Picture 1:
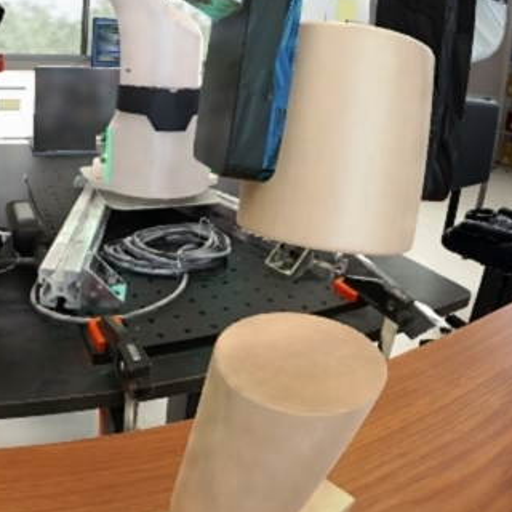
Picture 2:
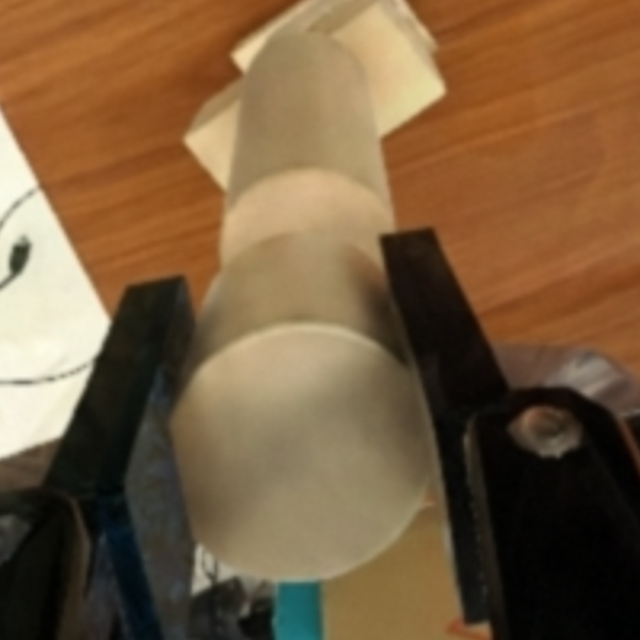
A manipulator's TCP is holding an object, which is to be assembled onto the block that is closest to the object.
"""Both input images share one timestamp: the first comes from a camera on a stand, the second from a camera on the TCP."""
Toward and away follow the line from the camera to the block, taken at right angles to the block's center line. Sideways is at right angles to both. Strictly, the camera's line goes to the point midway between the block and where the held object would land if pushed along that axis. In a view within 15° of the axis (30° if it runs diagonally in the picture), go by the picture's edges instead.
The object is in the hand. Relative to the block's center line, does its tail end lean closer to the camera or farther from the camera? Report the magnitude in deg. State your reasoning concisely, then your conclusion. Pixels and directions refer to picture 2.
Leading end at (299, 327)
30 mm back along its center line: (300, 455)
If it were straight, that would be at (281, 500)
The difference has a component of 42.9 px closer to the camera
At about 7.93 px/mm, that's 42.9 / 7.93 = 5.4 mm
Its tail end leans asin(5.4 / 30) = 10° that way, so its leading end points farther from the camera
So: closer, 10 degrees
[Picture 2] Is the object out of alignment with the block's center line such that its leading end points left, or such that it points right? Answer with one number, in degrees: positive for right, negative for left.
-3
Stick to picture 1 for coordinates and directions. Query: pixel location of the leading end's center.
(324, 235)
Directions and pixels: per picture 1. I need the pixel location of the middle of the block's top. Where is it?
(302, 354)
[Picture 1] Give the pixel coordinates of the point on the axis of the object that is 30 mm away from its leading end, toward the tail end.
(346, 47)
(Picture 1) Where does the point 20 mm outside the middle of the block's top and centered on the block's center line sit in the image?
(323, 250)
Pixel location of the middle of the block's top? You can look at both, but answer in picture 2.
(308, 252)
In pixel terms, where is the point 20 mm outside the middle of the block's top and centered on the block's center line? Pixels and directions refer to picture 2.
(301, 321)
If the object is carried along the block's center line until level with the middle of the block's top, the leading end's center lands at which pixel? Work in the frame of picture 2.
(308, 249)
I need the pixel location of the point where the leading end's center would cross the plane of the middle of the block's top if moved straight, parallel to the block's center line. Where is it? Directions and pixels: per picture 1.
(301, 352)
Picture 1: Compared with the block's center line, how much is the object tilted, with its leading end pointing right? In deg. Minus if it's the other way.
0
